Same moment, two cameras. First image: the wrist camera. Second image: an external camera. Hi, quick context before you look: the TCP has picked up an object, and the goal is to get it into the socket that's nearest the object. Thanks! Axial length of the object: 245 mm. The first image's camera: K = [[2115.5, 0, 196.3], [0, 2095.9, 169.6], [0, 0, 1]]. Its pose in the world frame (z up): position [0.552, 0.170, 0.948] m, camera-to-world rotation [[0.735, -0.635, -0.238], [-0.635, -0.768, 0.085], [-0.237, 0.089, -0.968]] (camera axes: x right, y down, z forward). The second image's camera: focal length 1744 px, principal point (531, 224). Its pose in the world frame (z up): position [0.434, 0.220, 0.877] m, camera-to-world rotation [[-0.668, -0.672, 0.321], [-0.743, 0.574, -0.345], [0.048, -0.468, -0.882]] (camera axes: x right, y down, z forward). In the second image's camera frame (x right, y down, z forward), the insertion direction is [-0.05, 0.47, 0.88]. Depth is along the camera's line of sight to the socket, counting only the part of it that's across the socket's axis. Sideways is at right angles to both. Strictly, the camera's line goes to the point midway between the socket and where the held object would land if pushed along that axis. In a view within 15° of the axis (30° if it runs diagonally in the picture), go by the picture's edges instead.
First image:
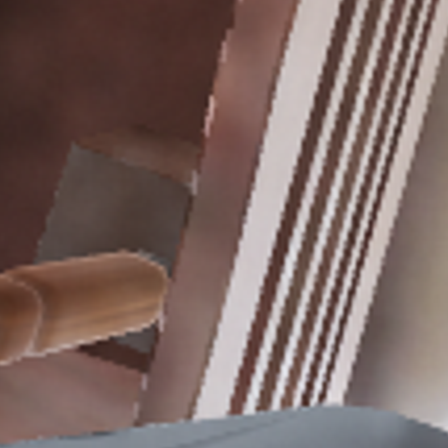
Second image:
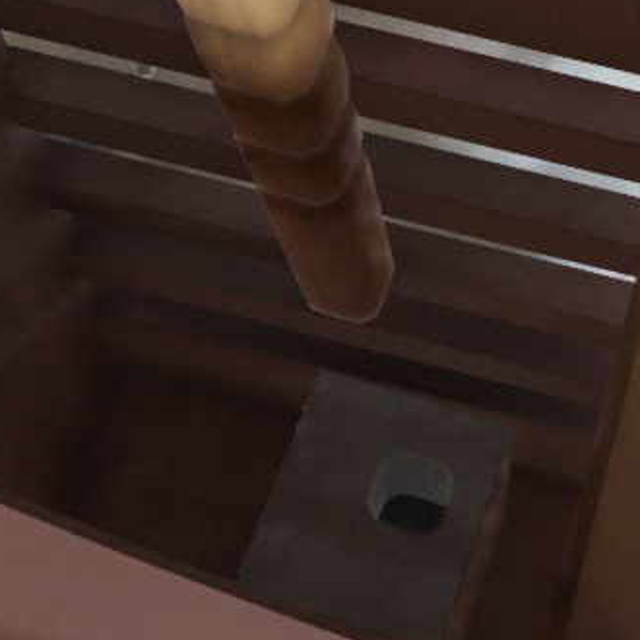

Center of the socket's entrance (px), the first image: (150, 287)
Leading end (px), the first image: (136, 289)
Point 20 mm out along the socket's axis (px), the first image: (103, 313)
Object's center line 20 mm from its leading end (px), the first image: (50, 307)
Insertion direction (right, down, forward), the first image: [0.24, -0.09, 0.97]
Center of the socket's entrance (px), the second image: (410, 491)
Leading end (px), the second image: (349, 281)
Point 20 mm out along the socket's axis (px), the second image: (407, 417)
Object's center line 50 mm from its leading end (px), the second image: (263, 23)
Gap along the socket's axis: 33.0 mm
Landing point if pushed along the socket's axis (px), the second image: (363, 423)
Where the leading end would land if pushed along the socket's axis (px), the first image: (210, 249)
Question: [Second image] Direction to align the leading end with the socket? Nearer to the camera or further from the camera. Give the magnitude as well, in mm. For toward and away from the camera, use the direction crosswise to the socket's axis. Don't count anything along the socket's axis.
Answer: Nearer, 7.7 mm
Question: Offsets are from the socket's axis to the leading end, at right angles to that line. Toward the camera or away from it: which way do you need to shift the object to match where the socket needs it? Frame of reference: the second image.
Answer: Toward
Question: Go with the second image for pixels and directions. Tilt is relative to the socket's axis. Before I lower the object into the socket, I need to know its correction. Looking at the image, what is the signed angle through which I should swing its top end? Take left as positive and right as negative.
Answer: -3.7°
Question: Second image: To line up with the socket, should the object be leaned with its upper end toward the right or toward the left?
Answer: Its upper end should be leaned toward the right.
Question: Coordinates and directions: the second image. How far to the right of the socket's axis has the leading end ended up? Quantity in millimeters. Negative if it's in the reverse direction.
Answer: -4.2
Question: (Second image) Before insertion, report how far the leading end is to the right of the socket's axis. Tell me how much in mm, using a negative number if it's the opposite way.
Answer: -4.2
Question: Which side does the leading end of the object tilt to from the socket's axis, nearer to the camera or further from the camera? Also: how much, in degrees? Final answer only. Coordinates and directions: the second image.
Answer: Further, 8.1°
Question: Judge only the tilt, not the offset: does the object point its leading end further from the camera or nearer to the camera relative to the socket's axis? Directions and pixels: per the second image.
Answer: Further
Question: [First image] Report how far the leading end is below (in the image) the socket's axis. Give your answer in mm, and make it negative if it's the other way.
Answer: -0.6
